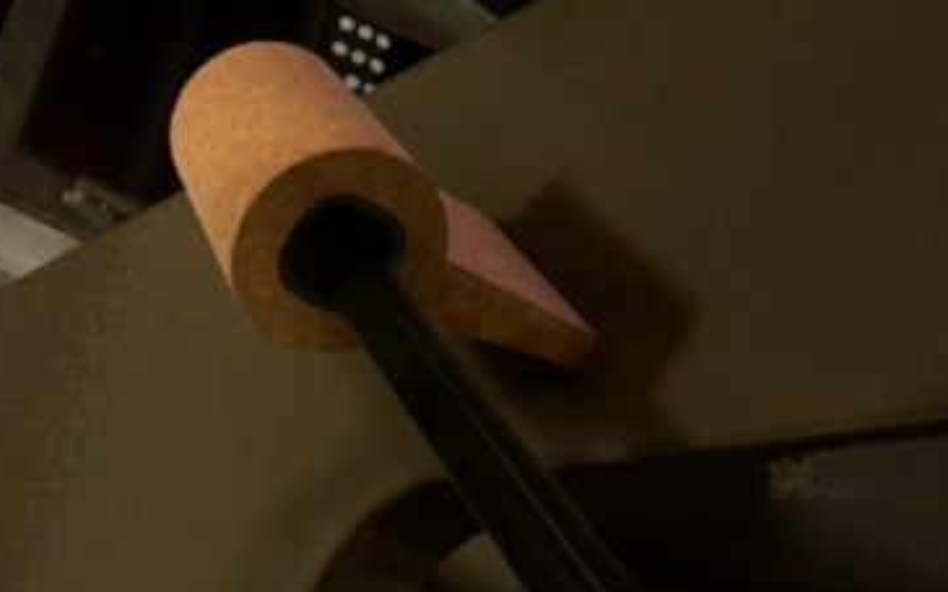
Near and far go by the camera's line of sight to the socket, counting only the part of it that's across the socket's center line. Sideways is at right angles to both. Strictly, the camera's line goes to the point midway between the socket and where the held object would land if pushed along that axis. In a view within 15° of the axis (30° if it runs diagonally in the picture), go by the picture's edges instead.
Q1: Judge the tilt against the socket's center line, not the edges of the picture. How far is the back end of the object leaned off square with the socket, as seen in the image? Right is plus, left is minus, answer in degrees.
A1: 2°
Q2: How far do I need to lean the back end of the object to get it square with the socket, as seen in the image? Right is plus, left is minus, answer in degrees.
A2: -2°
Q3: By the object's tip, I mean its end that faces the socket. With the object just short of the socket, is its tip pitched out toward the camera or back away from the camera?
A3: Out toward the camera
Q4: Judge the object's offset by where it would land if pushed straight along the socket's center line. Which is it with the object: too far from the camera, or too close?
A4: Too far from the camera, 3.6 mm.
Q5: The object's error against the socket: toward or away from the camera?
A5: Away
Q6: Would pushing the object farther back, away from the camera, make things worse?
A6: Yes
